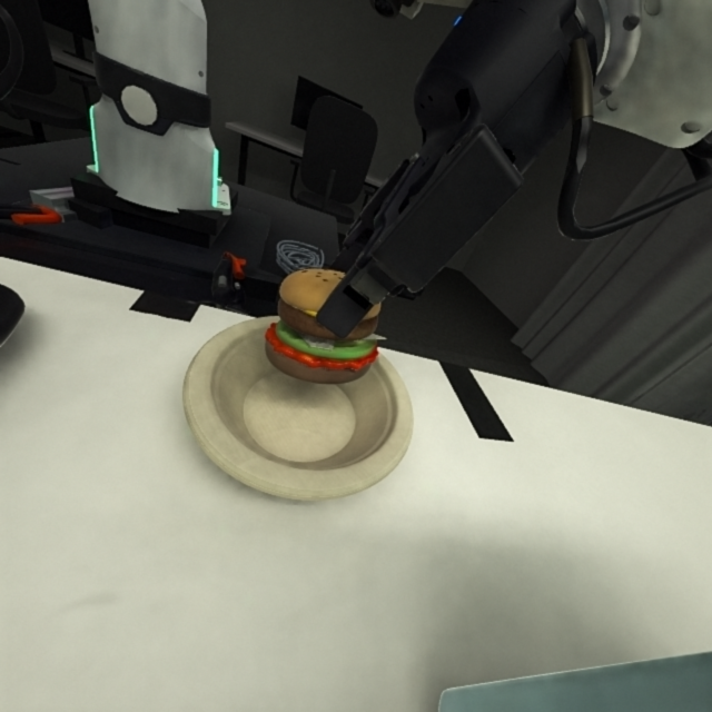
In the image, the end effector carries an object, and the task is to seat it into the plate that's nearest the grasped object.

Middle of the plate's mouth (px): (313, 382)
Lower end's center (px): (318, 360)
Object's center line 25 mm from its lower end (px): (323, 328)
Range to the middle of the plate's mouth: 20.6 cm
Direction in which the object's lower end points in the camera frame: [-0.19, 0.89, 0.41]
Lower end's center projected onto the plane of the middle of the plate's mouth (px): (315, 369)
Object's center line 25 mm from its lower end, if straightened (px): (328, 332)
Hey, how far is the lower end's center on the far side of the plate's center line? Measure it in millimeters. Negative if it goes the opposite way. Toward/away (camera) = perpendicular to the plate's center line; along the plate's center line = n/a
13.6
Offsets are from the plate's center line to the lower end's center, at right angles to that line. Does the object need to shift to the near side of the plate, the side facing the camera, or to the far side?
near
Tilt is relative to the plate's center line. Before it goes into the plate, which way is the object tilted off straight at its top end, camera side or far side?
Far side
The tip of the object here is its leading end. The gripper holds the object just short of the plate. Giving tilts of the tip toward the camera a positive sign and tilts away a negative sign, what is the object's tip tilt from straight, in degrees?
+12°
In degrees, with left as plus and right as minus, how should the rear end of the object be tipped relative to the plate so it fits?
-9°
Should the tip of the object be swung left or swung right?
It should be swung left.
